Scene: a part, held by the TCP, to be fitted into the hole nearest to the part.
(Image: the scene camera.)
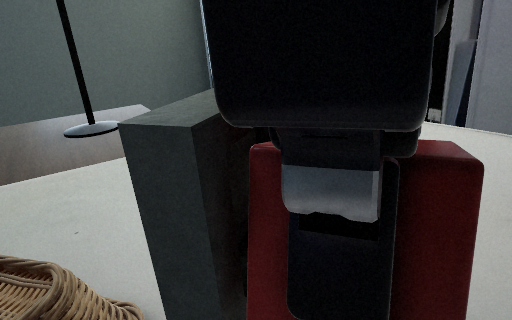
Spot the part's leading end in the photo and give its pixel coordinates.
[280, 214]
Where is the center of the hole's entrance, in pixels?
[269, 192]
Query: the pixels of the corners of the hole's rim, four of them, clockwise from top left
[225, 149], [289, 104], [295, 217], [244, 300]
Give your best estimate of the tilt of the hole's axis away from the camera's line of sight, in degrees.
68 degrees
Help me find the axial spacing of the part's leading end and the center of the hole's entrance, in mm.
6.8 mm
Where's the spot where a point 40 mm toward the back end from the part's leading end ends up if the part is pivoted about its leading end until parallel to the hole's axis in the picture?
[416, 236]
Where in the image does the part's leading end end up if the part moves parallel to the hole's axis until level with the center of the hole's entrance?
[260, 211]
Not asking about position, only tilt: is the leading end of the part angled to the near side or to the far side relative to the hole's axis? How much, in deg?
0 degrees
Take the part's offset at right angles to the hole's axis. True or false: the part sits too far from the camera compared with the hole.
False
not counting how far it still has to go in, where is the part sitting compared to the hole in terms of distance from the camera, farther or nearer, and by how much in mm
nearer, 5.4 mm
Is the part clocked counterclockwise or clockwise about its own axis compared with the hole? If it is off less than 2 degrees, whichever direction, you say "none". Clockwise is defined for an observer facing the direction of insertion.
Clockwise
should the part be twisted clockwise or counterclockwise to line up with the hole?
counterclockwise
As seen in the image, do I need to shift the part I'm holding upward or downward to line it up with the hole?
upward
